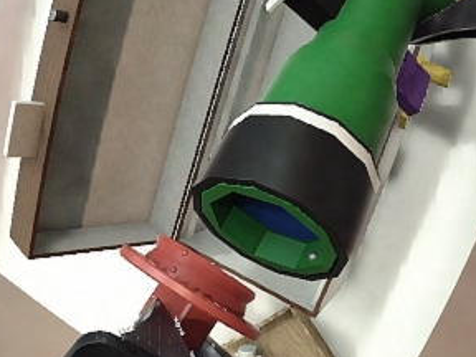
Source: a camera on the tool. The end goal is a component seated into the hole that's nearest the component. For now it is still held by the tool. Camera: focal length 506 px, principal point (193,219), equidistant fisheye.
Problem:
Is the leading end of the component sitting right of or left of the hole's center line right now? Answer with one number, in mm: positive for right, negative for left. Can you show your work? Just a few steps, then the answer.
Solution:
Leading end at (208,264), hole at (265,233)
Gap along the axis ≈ 18.1 mm
Pushed straight in, it lands at (232,223)
Its miss has a component of 34.3 px left
Scale that way ≈ 2.77 px/mm
Offset = 34.3 / 2.77 = 12.4 mm
Answer: -12.4
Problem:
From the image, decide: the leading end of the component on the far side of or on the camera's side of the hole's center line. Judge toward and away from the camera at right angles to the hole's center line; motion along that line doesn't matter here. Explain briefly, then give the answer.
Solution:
Leading end at (208,264), hole at (265,233)
Gap along the axis ≈ 18.1 mm
Pushed straight in, it lands at (232,223)
Its miss has a component of 7.6 px away from the camera
Scale that way ≈ 1.17 px/mm
Offset = 7.6 / 1.17 = 6.5 mm
Answer: far side
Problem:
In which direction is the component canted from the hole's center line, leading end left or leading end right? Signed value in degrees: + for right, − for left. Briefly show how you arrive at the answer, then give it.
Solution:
Leading end at (208,264)
20 mm back along its center line: (178,311)
If it were straight, that would be at (181,311)
The difference has a component of 3.2 px left
At about 2.88 px/mm, that's 3.2 / 2.88 = 1.1 mm
Its rear end leans asin(1.1 / 20) = 3° that way, so its leading end points right
Answer: 3
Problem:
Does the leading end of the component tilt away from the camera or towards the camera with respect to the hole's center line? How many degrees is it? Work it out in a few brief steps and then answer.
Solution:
If it were straight, the component would be seen about 71° from end-on
It's seen about 88° from end-on
Its rear end leans 88 - 71 = 17° away from the camera, so its leading end points towards the camera
Answer: towards, 17°
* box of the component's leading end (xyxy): [160, 232, 257, 294]
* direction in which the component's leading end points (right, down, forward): [0.54, -0.84, 0.09]
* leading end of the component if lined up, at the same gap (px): (243,276)
